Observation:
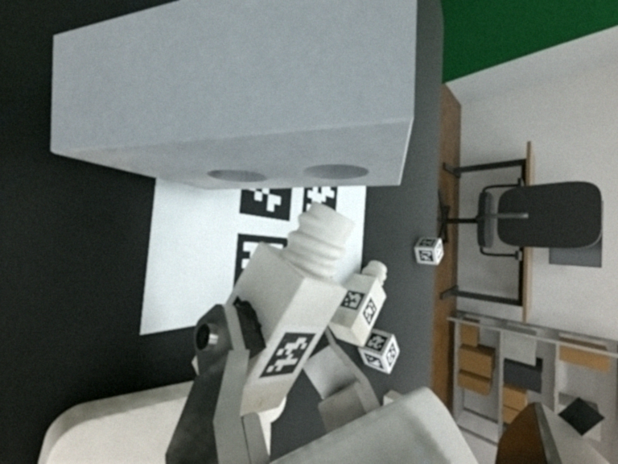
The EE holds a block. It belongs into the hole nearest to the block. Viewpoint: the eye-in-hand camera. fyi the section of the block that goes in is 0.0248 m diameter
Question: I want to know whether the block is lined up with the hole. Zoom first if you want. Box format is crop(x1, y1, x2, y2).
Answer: crop(140, 70, 500, 430)
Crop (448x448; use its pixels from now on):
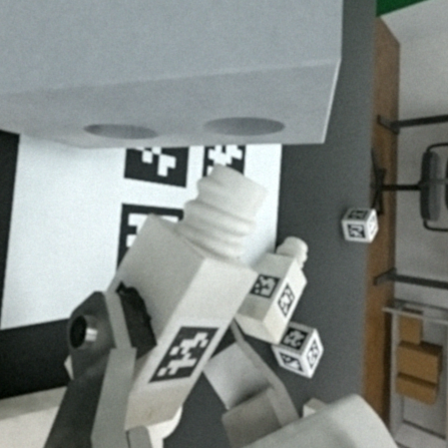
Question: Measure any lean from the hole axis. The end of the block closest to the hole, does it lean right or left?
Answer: It leans right.
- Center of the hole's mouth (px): (243, 127)
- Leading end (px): (242, 177)
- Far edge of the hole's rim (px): (242, 135)
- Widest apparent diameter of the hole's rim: 83 px
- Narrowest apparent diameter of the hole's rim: 19 px
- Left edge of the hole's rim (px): (202, 127)
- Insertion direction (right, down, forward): [0.03, -1.00, 0.00]
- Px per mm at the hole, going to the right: 3.1
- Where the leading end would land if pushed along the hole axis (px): (243, 128)
